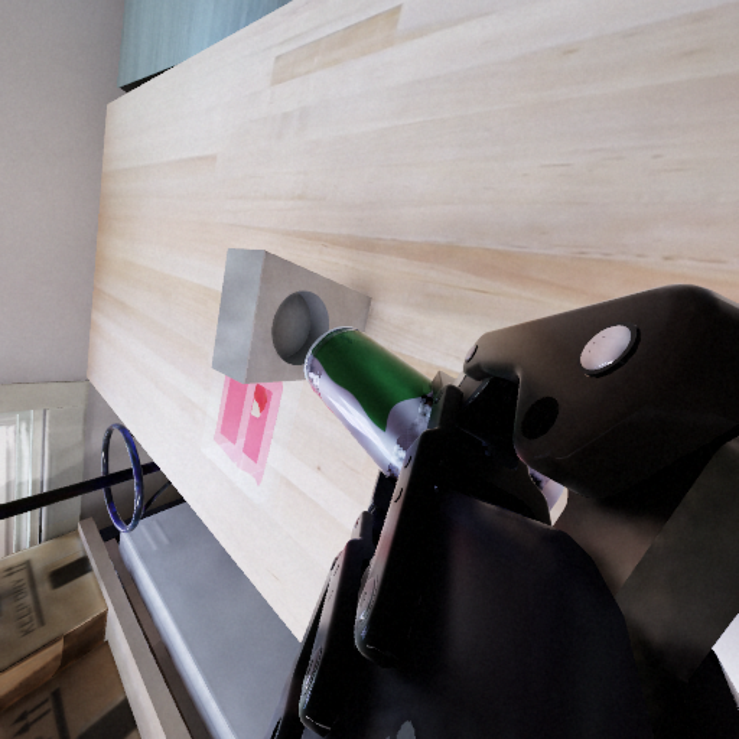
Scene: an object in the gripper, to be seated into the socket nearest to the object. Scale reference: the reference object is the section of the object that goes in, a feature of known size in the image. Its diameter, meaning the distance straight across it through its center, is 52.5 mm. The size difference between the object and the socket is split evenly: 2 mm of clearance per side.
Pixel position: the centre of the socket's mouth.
[303, 329]
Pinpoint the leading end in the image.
[337, 359]
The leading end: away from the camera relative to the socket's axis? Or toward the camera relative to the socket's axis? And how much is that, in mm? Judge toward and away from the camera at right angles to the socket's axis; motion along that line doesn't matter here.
Away, 3 mm
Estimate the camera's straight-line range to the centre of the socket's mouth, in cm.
20.3 cm
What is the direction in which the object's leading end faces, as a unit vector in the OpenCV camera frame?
[-0.61, -0.50, 0.61]
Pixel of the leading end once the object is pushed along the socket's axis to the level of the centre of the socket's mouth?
[301, 348]
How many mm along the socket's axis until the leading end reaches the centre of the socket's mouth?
37 mm
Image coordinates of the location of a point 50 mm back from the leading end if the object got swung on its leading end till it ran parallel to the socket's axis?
[400, 380]
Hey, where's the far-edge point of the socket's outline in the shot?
[327, 337]
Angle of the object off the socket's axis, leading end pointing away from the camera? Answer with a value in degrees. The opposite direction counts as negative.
+10.8
